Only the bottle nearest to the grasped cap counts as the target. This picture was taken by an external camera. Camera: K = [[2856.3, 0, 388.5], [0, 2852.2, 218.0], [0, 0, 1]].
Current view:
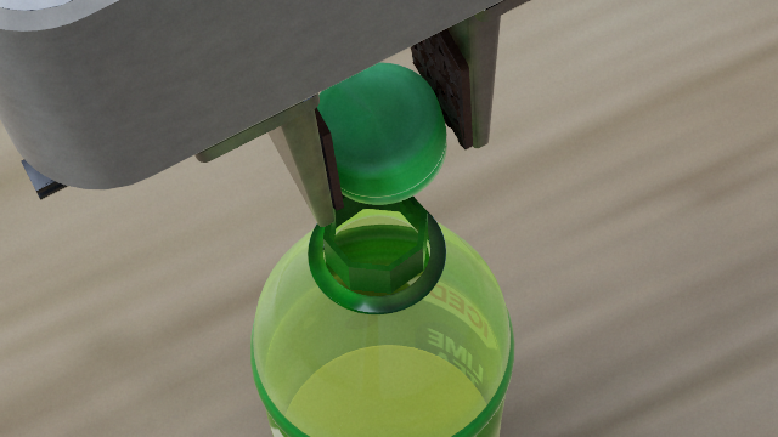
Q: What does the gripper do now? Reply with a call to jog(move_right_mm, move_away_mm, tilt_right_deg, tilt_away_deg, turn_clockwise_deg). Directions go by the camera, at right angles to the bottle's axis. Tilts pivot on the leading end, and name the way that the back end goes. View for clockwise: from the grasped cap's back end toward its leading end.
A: jog(-2.7, -11.5, 7, -1, 0)
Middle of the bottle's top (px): (375, 224)
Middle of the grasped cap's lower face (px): (383, 149)
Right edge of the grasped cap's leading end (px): (447, 141)
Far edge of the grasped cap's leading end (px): (380, 94)
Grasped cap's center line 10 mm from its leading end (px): (377, 126)
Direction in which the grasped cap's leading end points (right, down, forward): [0.14, 0.48, 0.86]
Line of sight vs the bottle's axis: 28.3°
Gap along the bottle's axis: 0.015 m
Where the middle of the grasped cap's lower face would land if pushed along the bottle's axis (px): (385, 180)
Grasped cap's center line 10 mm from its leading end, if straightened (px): (382, 126)
